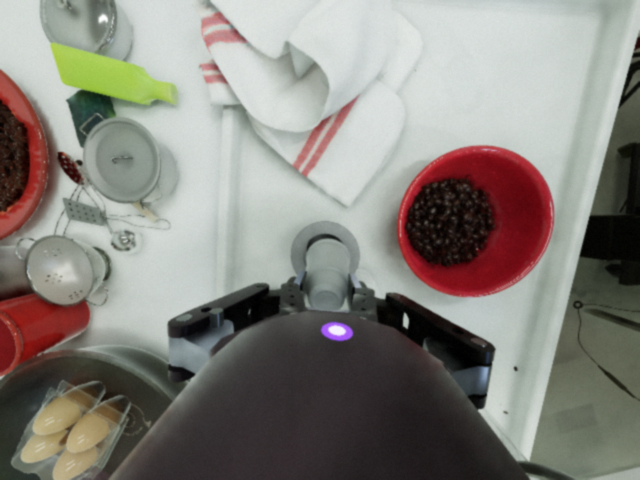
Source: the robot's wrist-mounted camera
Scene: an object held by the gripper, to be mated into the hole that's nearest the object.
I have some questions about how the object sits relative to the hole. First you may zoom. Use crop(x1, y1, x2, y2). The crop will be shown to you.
crop(260, 210, 390, 340)
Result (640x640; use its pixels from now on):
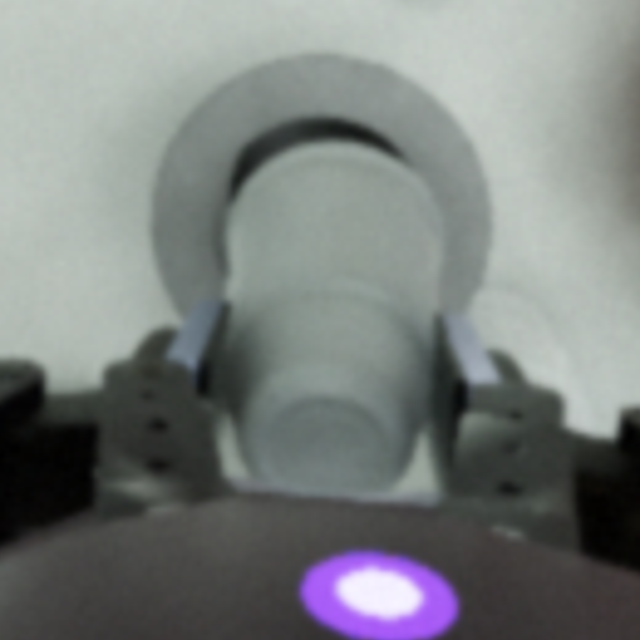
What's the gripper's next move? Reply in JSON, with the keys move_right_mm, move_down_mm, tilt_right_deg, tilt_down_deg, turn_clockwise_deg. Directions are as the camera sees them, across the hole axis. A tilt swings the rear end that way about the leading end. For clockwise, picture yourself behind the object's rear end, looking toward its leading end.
{"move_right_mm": -3.4, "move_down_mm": -0.9, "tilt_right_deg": 1, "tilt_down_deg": -15, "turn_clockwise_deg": 0}
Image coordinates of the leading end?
(334, 240)
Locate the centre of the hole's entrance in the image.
(319, 226)
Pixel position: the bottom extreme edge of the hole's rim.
(319, 333)
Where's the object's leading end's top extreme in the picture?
(334, 138)
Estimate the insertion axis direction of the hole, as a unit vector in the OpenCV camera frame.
[0.05, -0.11, 0.99]
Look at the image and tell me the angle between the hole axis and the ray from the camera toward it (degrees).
10.6°
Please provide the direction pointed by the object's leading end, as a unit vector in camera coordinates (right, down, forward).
[0.06, -0.36, 0.93]
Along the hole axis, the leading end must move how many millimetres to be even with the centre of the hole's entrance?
Can't tell exactly from nearly end-on: about 0 to 16 mm. A look from the side would settle it.
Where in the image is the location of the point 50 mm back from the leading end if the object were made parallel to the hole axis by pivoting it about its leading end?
(331, 299)
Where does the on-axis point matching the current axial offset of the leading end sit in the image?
(318, 235)
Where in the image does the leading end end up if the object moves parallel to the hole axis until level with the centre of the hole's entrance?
(334, 230)
